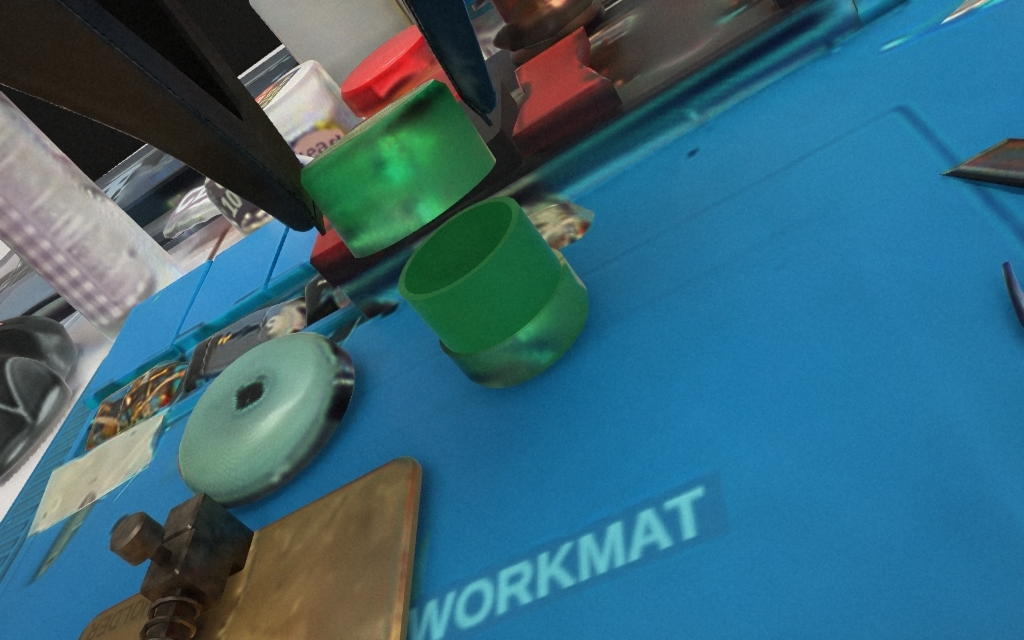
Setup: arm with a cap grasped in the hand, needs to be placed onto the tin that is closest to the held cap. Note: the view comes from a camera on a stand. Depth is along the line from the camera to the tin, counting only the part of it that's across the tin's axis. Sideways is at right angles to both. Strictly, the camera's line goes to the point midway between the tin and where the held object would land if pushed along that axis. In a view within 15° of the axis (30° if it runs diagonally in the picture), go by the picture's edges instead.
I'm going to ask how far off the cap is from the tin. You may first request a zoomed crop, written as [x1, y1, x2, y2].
[330, 80, 590, 340]
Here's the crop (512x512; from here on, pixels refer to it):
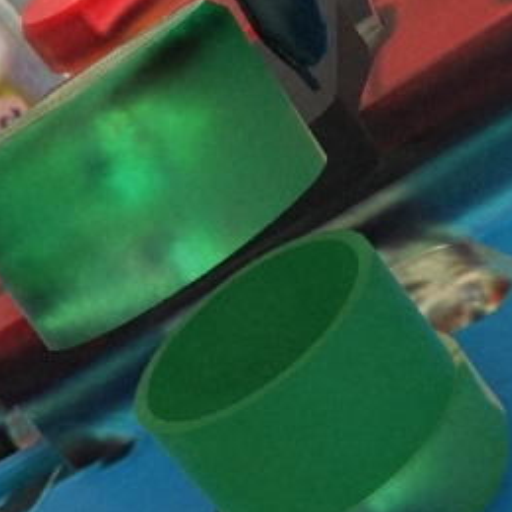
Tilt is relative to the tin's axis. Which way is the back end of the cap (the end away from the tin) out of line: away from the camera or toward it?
Away from the camera
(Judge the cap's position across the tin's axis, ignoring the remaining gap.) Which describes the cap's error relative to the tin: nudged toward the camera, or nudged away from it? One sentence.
It's nudged away from the camera.
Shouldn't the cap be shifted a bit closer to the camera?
Yes
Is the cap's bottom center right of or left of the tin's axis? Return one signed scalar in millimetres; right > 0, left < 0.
-0.1
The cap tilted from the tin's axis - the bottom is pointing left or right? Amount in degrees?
Left, 4.4°
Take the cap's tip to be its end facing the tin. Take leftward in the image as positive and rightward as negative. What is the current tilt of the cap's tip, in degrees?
4.4°
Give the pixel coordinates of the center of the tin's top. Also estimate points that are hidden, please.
x=250, y=328
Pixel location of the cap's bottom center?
x=185, y=249
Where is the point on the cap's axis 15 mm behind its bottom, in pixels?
x=85, y=105
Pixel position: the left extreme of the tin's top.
x=136, y=421
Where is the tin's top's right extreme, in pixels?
x=364, y=235
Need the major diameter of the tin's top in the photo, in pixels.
293 px
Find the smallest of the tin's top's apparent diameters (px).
115 px
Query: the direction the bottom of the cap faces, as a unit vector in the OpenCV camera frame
[0.54, 0.78, 0.32]
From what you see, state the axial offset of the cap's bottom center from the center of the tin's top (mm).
8.8 mm
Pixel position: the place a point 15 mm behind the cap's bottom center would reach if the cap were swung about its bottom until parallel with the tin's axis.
x=78, y=117
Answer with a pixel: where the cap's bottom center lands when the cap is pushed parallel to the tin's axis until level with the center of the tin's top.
x=244, y=321
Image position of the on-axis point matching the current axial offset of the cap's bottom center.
x=191, y=255
